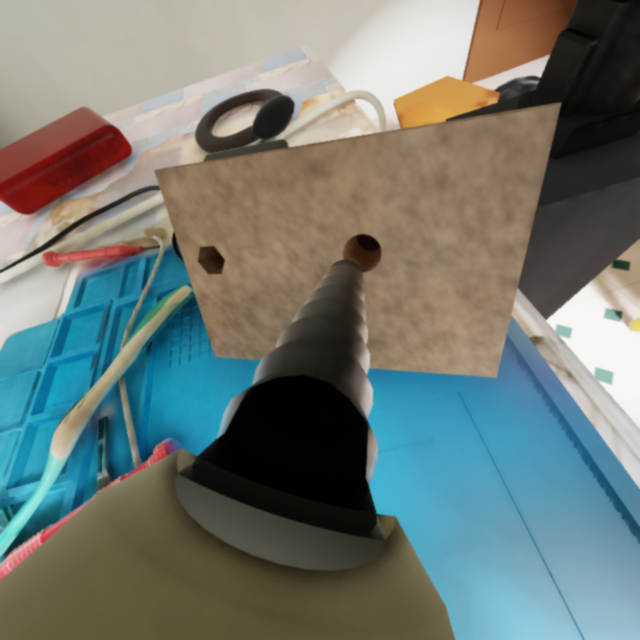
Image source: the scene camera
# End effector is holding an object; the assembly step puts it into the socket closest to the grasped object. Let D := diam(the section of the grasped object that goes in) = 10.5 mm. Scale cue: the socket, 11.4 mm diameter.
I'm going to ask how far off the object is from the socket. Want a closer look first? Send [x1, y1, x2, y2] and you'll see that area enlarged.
[240, 140, 470, 370]
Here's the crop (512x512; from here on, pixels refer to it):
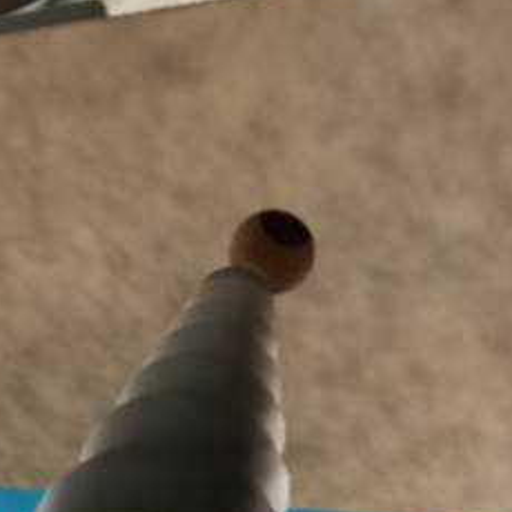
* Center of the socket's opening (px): (271, 253)
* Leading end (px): (234, 304)
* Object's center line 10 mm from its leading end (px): (219, 356)
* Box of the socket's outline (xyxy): [229, 209, 314, 295]
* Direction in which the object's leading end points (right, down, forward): [0.18, -0.49, 0.85]

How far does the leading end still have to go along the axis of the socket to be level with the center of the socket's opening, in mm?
Can't tell exactly from nearly end-on: about 30 to 41 mm. A side view would settle it.
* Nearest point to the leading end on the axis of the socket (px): (223, 346)
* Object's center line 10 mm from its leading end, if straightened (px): (208, 350)
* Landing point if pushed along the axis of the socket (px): (279, 225)

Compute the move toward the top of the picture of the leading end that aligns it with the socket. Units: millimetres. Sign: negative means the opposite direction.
-3.8

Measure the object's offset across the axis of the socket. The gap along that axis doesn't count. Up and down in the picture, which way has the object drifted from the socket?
Up

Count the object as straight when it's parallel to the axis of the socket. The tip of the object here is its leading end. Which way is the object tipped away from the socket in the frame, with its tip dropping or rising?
rising

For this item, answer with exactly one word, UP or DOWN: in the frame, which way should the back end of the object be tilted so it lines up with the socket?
UP

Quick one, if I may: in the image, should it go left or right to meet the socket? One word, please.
left

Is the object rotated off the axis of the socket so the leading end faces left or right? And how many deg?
4.4° left

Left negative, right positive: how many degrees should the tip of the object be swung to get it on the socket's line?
4.4°
